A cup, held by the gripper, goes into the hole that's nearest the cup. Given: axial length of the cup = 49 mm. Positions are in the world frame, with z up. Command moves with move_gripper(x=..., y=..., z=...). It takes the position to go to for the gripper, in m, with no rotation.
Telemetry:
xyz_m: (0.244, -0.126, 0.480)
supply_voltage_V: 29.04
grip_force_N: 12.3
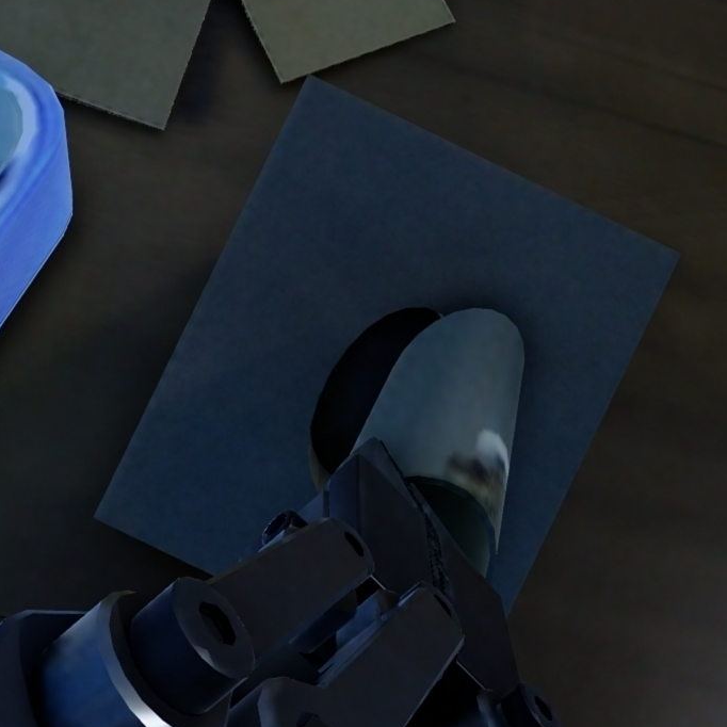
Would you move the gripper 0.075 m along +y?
move_gripper(x=0.244, y=-0.051, z=0.480)
